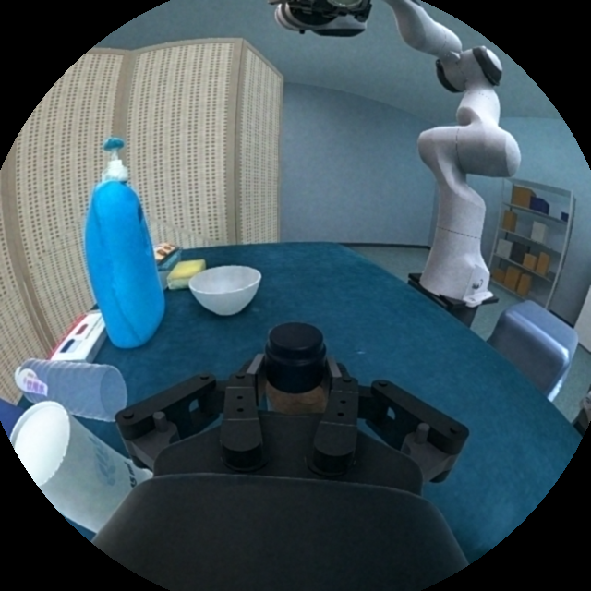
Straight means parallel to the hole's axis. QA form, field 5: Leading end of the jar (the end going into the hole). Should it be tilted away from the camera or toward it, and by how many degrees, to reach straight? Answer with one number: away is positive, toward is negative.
7°
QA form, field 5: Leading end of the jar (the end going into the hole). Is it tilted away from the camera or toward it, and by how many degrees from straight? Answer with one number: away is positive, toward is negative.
-7°
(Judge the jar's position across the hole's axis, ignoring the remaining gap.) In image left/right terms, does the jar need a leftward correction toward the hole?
No
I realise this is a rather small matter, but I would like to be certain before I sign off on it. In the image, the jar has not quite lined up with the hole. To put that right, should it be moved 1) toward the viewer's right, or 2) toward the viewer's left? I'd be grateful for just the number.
1
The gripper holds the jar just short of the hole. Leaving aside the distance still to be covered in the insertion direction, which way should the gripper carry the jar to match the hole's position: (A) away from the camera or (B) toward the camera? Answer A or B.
A
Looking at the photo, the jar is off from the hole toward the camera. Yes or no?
Yes
